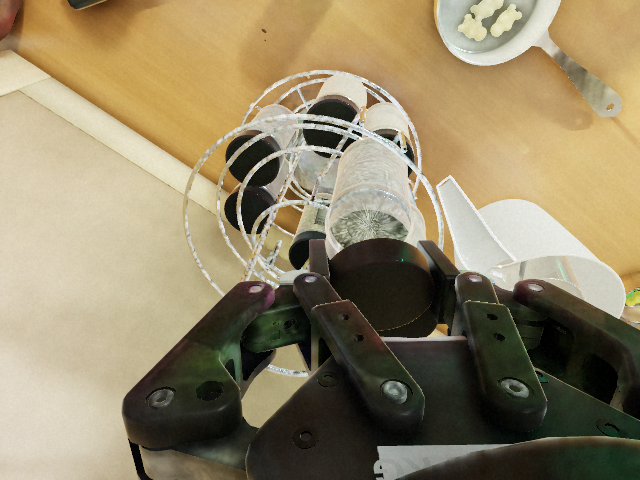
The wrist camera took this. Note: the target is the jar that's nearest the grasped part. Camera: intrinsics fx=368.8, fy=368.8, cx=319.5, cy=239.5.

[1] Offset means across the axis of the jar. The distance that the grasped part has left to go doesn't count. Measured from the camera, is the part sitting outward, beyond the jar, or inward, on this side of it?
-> Outward
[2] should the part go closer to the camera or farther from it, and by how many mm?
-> closer to the camera, 3.7 mm
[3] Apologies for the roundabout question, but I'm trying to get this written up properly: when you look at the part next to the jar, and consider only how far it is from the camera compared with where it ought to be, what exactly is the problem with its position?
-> It's too far from the camera
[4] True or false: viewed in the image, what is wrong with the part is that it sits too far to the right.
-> True
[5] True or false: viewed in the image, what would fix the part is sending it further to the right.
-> False
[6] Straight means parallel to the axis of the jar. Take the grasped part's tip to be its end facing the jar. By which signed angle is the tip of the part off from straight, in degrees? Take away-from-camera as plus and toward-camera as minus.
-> -7°
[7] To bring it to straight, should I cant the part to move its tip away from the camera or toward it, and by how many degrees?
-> Tip away from the camera, 7°
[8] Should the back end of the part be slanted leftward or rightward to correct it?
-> It should be slanted leftward.
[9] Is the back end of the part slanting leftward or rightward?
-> It slants rightward.
